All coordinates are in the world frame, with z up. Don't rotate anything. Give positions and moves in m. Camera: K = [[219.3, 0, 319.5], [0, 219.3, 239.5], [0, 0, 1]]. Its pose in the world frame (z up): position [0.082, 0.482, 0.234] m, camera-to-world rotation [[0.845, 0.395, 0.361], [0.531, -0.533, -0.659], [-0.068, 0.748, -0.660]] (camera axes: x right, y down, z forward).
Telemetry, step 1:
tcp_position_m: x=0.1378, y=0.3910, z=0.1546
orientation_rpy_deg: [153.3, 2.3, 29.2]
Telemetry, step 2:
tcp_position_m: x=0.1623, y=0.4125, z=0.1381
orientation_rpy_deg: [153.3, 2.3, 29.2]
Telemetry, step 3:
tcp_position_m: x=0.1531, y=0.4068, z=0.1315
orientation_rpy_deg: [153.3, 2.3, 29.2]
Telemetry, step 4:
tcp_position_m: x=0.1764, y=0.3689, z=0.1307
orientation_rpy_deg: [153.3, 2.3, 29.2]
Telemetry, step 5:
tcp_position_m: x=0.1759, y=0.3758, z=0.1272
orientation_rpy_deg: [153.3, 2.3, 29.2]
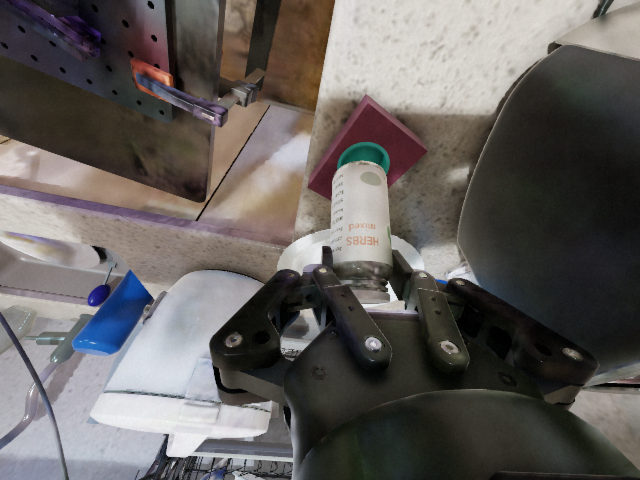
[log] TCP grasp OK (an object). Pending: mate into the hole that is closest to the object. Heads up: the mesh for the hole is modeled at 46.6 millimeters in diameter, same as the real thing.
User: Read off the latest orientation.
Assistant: [153.3, 2.3, 29.2]
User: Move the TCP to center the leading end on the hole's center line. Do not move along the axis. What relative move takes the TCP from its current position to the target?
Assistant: x=0.0133, y=-0.0067, z=0.0000
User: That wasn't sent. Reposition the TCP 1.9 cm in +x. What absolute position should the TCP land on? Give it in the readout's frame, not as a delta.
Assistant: x=0.1949, y=0.3758, z=0.1272
